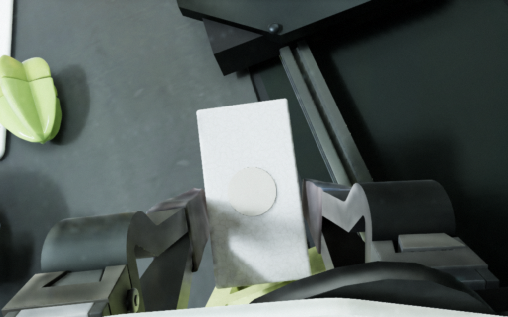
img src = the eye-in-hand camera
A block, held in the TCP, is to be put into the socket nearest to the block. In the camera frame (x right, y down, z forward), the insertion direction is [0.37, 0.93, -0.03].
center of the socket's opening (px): (266, 296)
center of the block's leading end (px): (264, 279)
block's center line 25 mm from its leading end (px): (256, 216)
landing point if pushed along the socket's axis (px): (270, 293)
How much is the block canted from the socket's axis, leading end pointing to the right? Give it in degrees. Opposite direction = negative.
-15
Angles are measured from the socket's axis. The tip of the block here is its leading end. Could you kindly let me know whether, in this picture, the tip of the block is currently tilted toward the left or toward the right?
The tip is tilted toward the left.
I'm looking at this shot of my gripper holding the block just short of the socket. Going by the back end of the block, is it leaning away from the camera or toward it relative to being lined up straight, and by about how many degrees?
Away from the camera, 3°
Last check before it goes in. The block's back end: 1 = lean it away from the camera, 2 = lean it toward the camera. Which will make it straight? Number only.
2
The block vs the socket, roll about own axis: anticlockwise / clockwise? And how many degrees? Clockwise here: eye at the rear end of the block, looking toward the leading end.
anticlockwise, 2 degrees
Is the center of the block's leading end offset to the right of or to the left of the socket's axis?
right
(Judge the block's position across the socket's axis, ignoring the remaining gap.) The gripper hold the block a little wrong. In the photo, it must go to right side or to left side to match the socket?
Left side
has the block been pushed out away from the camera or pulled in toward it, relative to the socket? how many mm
pushed out away from the camera, 2.2 mm
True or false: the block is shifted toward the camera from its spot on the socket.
False
